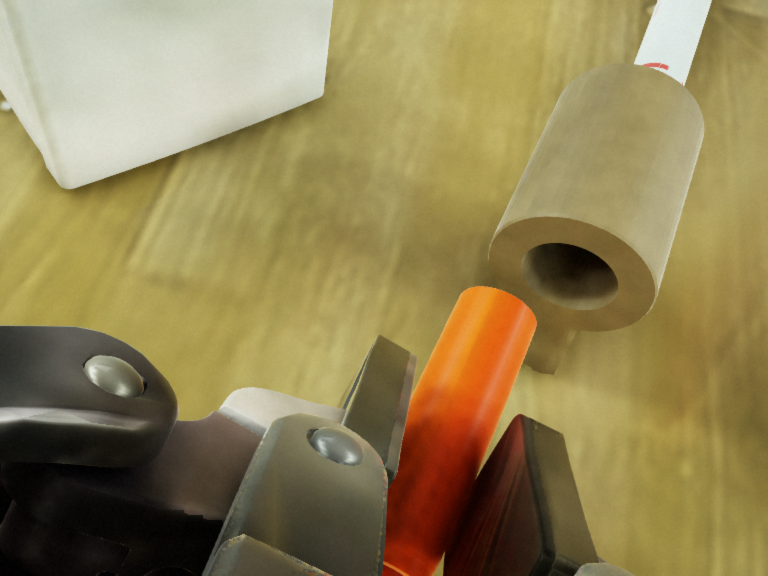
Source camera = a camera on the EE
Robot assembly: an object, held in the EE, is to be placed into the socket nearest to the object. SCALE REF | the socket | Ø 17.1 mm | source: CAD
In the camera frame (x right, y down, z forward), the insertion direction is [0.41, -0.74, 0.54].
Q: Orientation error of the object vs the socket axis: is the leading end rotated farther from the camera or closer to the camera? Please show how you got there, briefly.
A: If it were straight, the object would be seen about 55° from end-on
It's seen about 59° from end-on
Its rear end leans 59 - 55 = 4° farther from the camera, so its leading end points closer to the camera
Answer: Closer
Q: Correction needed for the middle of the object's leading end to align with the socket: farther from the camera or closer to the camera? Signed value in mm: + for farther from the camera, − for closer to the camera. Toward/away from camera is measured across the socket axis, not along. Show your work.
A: Leading end at (497, 311), socket at (568, 277)
Gap along the axis ≈ 10.8 mm
Pushed straight in, it lands at (517, 266)
Its miss has a component of 7.6 px farther from the camera
Scale that way ≈ 3.56 px/mm
Offset = 7.6 / 3.56 = 2.1 mm
Answer: -2.1
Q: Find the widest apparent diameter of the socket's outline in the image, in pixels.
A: 100 px
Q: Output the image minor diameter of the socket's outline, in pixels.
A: 62 px
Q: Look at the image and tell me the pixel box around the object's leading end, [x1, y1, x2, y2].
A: [459, 285, 536, 336]
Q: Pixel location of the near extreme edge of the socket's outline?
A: (582, 247)
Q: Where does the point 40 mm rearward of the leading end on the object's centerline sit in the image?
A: (403, 526)
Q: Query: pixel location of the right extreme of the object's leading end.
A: (536, 327)
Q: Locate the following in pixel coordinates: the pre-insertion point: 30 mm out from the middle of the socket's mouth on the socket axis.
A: (513, 420)
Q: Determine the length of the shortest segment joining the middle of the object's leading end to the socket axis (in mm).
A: 9.2 mm
